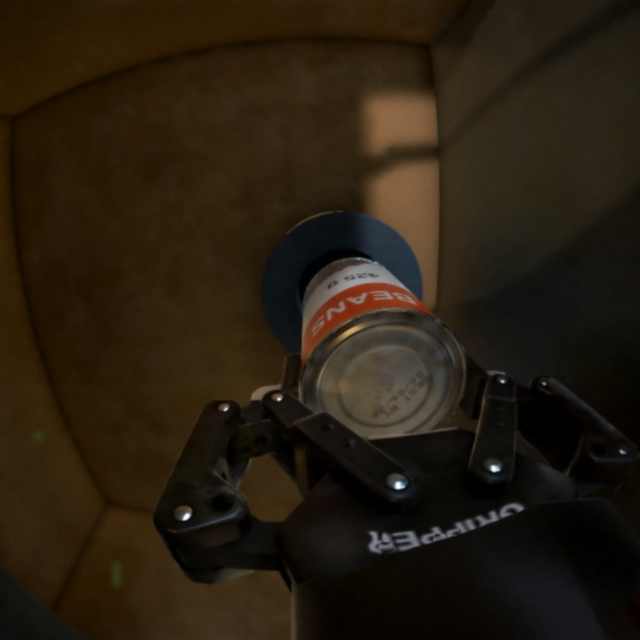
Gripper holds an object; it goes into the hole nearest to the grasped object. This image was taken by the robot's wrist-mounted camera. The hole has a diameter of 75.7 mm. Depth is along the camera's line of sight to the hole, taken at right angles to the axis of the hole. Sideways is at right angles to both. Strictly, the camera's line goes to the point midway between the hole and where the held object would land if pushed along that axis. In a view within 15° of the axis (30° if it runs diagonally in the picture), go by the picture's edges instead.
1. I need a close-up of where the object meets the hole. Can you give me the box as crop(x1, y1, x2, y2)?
crop(290, 160, 550, 420)
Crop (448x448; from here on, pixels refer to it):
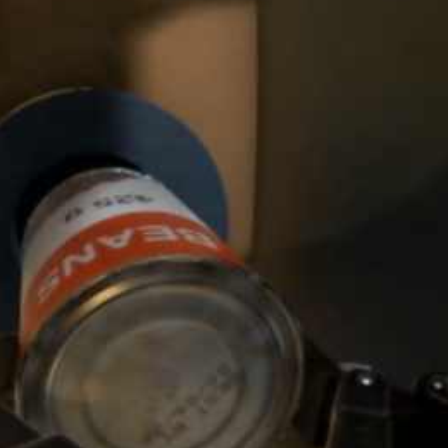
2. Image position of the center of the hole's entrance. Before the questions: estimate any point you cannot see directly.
(92, 233)
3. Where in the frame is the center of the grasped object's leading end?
(110, 255)
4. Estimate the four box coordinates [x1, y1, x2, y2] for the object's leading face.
[22, 168, 196, 334]
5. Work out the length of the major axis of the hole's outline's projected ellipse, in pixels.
161 px
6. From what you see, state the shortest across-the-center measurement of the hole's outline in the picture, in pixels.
154 px
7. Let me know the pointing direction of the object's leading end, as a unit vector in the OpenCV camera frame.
[-0.03, -0.35, 0.94]
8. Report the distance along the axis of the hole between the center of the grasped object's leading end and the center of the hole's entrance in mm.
Unclear at this size: probably 16 to 44 mm. A closer look would help.
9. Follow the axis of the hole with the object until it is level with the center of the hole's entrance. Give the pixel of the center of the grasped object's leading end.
(102, 238)
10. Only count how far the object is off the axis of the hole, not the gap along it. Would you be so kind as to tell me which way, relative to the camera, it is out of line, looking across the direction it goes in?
Away from the camera
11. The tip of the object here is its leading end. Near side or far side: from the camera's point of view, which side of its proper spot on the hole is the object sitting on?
Far side
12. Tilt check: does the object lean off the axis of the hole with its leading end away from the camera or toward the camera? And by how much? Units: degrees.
toward, 1 deg
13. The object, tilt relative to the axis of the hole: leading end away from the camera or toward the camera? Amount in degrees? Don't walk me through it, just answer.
toward, 1 deg
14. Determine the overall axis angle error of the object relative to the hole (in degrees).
2 deg
